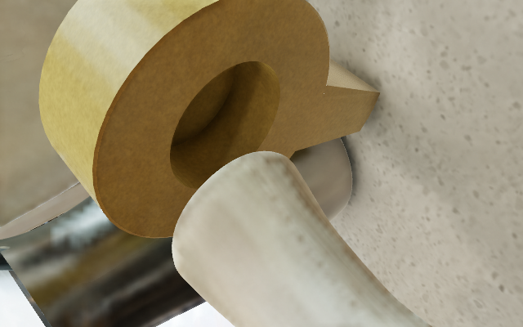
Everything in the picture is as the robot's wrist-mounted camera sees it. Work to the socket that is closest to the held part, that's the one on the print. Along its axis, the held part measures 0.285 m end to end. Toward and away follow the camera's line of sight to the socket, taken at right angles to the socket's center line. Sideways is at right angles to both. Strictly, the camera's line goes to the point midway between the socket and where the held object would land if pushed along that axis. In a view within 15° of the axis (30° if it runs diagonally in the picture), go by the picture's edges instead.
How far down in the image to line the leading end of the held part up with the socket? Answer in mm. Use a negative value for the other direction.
-18.2

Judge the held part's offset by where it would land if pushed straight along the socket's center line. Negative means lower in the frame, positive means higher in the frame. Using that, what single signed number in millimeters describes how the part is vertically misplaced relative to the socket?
-18.2 mm

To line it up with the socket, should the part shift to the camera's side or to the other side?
the other side

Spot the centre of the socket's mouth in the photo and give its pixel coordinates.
(227, 128)

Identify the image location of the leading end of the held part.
(226, 208)

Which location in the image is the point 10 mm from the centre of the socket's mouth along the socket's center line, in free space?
(246, 145)

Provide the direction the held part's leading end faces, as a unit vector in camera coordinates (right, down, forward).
[-0.64, -0.59, 0.50]

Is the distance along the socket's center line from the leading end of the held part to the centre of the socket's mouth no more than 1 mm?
no

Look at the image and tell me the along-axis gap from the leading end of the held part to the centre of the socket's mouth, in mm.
27.8 mm

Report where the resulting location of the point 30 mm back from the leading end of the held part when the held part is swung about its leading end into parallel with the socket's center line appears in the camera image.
(295, 280)

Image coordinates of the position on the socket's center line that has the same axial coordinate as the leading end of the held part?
(281, 178)

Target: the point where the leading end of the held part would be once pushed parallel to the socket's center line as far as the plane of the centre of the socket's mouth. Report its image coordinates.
(173, 153)
